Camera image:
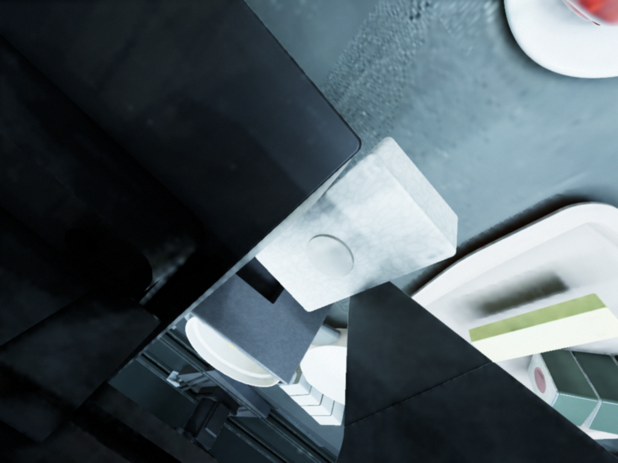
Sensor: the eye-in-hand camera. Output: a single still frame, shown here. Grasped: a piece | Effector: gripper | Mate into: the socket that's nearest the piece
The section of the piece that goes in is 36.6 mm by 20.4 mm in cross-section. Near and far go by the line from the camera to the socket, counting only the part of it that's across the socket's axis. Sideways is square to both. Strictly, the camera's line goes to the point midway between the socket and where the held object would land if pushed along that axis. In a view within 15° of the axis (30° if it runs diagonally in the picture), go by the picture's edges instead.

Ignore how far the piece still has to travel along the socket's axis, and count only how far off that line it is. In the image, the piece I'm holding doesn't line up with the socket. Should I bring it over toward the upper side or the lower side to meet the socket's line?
upper
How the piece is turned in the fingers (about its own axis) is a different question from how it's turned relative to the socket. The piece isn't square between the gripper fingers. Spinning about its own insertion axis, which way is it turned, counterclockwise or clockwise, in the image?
clockwise
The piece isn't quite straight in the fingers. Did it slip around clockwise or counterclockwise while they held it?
It slipped around clockwise, 5.5 degrees.
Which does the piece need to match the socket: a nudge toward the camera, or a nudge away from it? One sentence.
It needs a nudge toward the camera.
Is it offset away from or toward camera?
Away
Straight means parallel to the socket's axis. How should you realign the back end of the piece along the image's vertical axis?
Tilt it down
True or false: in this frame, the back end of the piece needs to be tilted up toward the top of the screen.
False
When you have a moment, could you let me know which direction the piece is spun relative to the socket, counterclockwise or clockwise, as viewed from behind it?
Clockwise
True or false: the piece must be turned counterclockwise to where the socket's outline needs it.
True
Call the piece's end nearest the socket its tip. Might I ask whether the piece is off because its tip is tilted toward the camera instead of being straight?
Yes
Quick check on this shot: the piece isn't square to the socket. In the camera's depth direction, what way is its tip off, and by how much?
Toward the camera, 14.8°
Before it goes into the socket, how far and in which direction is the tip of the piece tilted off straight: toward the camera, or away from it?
14.8° toward the camera
